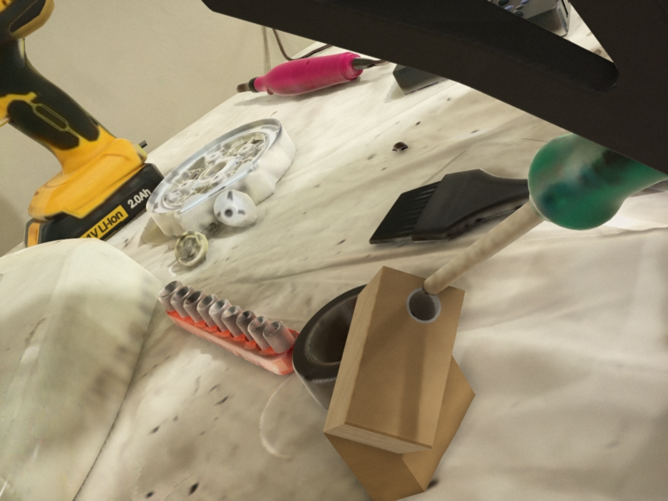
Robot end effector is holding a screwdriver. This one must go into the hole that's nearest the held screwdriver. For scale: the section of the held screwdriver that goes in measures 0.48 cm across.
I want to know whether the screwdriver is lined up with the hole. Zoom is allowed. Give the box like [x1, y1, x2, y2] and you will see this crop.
[390, 240, 490, 340]
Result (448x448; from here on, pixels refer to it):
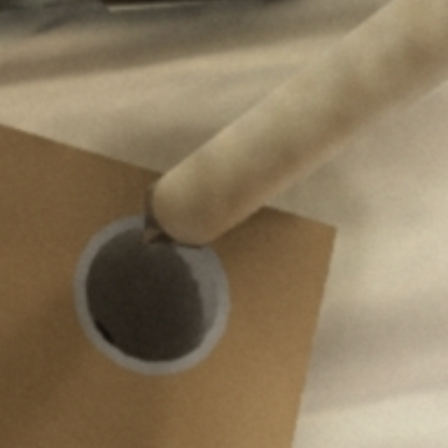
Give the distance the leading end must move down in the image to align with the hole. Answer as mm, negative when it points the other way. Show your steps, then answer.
Leading end at (153, 233), hole at (152, 294)
Gap along the axis ≈ 1.8 mm
Pushed straight in, it lands at (144, 240)
Its miss has a component of 54.0 px up in the image
Scale that way ≈ 16.05 px/mm
Offset = 54.0 / 16.05 = 3.4 mm
Answer: +3.4
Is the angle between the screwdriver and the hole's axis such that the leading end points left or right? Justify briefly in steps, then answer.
Leading end at (153, 233)
30 mm back along its center line: (337, 101)
If it were straight, that would be at (311, 99)
The difference has a component of 26.8 px right
At about 18.26 px/mm, that's 26.8 / 18.26 = 1.5 mm
Its tail end leans asin(1.5 / 30) = 3° that way, so its leading end points left
Answer: Left
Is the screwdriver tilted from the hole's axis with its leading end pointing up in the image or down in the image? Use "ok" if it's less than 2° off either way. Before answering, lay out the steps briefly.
Leading end at (153, 233)
30 mm back along its center line: (337, 101)
If it were straight, that would be at (311, 99)
The difference has a component of 0.2 px down in the image
At about 18.41 px/mm, that's 0.2 / 18.41 = 0.0 mm
Its tail end leans asin(0.0 / 30) = 0° that way
Answer: ok
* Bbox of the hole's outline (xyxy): [85, 226, 218, 362]
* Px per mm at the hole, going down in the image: 16.1
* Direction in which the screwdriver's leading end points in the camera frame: [-0.21, 0.28, 0.94]
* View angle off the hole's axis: 21°
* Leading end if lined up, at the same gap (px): (160, 287)
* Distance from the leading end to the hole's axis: 3.4 mm
